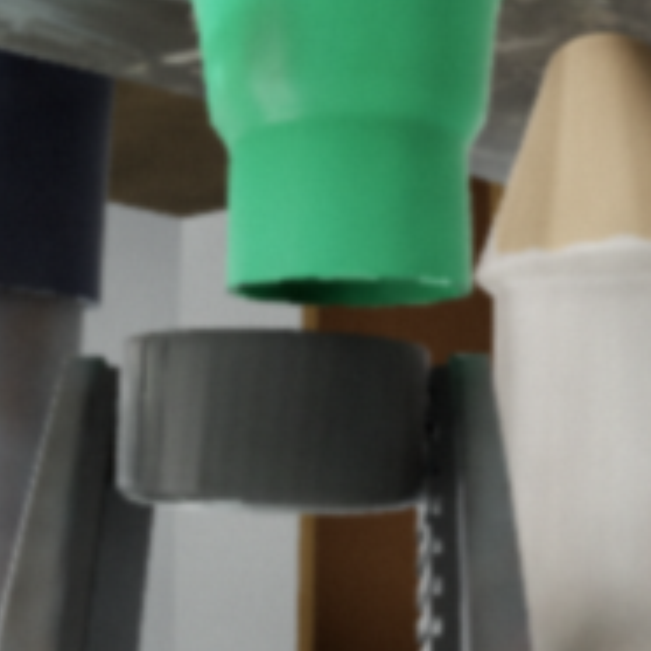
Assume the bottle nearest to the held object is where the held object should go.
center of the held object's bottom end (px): x=275, y=351
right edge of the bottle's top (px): x=471, y=293
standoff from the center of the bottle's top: 6.6 mm
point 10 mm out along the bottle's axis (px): x=348, y=381
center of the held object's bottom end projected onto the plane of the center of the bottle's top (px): x=276, y=295
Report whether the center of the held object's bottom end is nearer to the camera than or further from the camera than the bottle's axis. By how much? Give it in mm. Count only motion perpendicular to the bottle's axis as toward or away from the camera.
Can't tell exactly from this view: probably between 3.0 mm nearer and 10.0 mm further. A closer look or another angle would help.
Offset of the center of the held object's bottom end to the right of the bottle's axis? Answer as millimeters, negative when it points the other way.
-8.4
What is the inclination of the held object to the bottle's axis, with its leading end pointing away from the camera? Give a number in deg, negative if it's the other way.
4
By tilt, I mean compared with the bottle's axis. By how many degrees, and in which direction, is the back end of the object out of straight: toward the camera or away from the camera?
4°, toward the camera
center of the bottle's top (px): x=349, y=293
